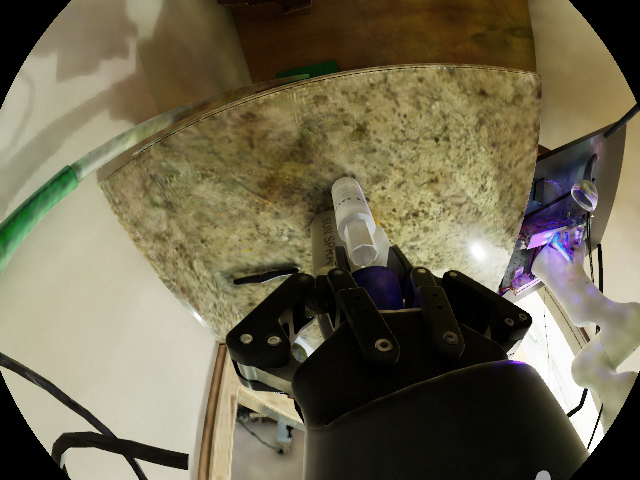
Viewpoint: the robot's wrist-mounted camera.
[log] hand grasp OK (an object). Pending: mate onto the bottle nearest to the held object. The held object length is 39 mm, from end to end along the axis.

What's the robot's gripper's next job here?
Swing the object's back end 4° right and 4° towards the camera, pivoting on its leading end. Shift the object 10 mm away from the camera. Then push it straight on.
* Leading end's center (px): [371, 282]
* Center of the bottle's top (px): [363, 255]
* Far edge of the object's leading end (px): [375, 297]
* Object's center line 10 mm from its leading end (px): [373, 295]
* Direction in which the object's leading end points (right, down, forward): [0.02, -0.68, 0.73]
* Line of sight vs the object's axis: 54°
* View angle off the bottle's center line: 43°
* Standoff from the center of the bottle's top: 38 mm
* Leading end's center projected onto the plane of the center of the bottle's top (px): [362, 246]
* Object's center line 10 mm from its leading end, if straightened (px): [374, 294]
